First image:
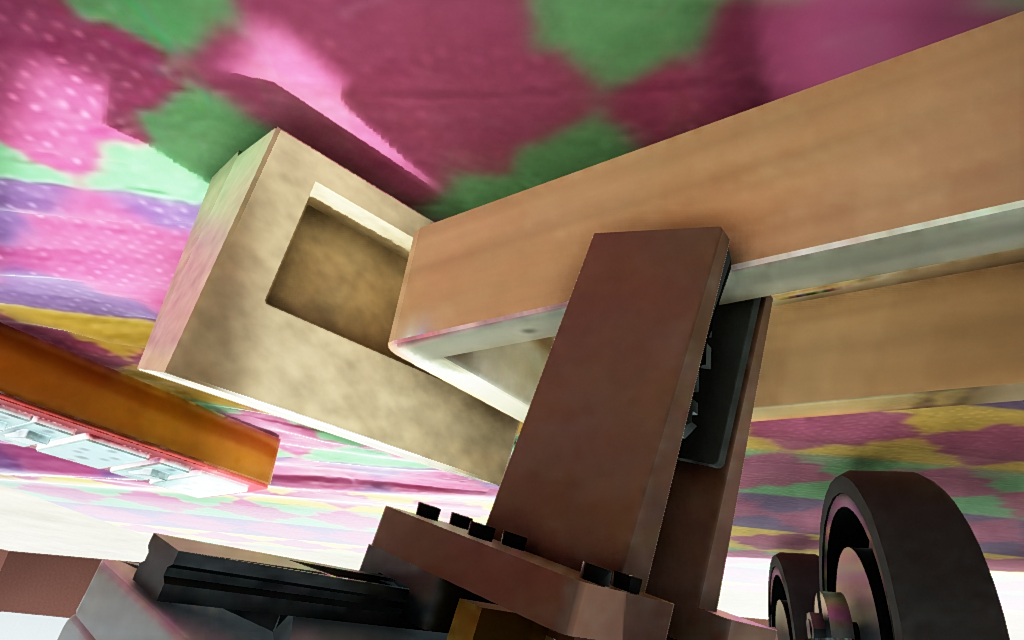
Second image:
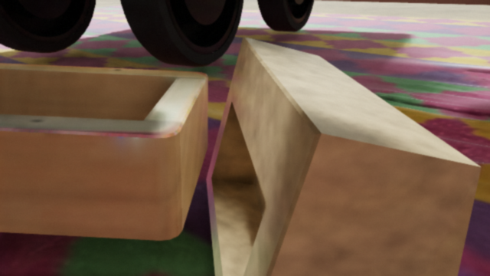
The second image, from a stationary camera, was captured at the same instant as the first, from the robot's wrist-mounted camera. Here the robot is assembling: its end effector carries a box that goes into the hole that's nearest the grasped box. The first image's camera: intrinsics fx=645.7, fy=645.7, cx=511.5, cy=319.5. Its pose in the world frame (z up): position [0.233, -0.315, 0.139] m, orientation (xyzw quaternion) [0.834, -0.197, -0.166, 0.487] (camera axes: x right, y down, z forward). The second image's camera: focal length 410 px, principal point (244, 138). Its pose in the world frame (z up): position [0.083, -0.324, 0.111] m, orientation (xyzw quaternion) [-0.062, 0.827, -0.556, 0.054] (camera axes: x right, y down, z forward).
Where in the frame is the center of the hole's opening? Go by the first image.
(412, 302)
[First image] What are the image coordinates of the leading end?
(484, 345)
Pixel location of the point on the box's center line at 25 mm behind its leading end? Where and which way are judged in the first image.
(549, 333)
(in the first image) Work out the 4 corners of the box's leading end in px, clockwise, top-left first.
(410, 237), (556, 342), (546, 436), (384, 349)
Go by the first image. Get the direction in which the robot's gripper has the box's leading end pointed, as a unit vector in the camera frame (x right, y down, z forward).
[-0.79, 0.17, 0.59]
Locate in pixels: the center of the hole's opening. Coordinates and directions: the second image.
(230, 187)
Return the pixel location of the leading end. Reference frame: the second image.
(197, 140)
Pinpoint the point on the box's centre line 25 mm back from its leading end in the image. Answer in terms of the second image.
(134, 137)
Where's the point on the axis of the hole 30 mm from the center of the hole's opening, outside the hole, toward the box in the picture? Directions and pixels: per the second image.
(145, 172)
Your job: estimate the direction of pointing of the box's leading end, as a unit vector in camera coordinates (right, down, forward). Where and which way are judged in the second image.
[1.00, 0.05, -0.02]
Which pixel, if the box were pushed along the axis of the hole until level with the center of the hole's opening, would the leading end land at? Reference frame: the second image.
(228, 146)
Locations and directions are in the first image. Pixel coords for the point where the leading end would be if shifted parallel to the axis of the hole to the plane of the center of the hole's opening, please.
(461, 345)
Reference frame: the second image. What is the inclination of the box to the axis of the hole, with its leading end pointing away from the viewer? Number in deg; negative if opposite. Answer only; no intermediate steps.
-14.3
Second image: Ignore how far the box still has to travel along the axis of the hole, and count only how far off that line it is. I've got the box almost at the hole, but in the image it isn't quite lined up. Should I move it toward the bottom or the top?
bottom
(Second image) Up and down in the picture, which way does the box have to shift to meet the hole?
Down
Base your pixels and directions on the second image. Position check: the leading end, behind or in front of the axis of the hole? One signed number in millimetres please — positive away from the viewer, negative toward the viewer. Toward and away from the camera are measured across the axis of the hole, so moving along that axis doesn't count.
18
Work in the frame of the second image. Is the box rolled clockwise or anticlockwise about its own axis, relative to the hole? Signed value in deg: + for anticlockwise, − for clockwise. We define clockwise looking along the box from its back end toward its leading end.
-0.7
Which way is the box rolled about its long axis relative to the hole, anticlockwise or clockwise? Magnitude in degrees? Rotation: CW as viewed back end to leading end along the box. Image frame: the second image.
Clockwise, 0.7°
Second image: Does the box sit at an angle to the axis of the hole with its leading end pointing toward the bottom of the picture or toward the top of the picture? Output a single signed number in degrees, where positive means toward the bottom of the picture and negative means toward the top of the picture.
-7.5
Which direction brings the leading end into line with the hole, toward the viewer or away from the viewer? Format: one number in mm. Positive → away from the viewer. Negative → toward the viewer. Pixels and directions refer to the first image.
-18
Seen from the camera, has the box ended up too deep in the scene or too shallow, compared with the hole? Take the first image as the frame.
Too deep
